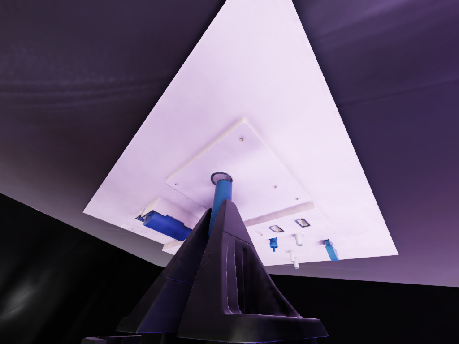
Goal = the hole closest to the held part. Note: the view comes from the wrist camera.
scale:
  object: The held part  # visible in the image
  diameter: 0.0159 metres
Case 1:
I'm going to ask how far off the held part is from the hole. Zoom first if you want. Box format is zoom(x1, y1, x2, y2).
zoom(180, 130, 280, 230)
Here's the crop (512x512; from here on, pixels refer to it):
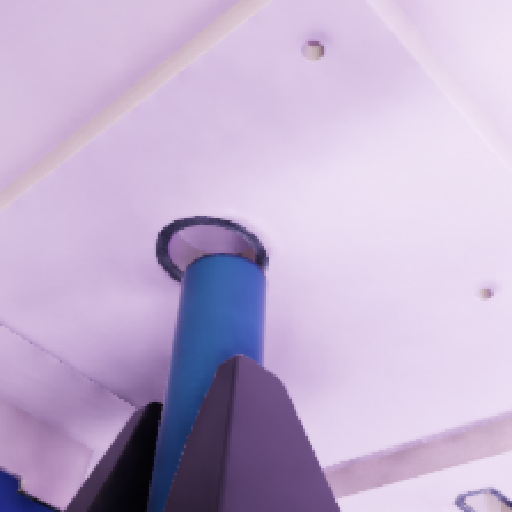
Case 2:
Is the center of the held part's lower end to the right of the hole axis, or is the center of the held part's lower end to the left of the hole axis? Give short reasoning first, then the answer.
Leading end at (225, 281), hole at (211, 256)
Gap along the axis ≈ 5.4 mm
Pushed straight in, it lands at (229, 259)
Its miss has a component of 18.0 px right
Scale that way ≈ 5.22 px/mm
Offset = 18.0 / 5.22 = 3.4 mm
Final answer: right
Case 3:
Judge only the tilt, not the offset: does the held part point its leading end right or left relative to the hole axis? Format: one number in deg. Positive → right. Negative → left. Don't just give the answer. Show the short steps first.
Leading end at (225, 281)
10 mm back along its center line: (221, 322)
If it were straight, that would be at (217, 324)
The difference has a component of 3.7 px right
At about 5.66 px/mm, that's 3.7 / 5.66 = 0.7 mm
Its tail end leans asin(0.7 / 10) = 4° that way, so its leading end points left
Final answer: -4
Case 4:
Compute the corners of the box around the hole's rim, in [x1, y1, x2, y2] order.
[167, 224, 255, 285]
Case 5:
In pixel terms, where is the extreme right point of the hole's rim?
(255, 265)
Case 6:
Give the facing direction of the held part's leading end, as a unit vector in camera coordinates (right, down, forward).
[0.04, -0.66, 0.75]
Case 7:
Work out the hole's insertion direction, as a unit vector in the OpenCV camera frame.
[0.12, -0.70, 0.71]
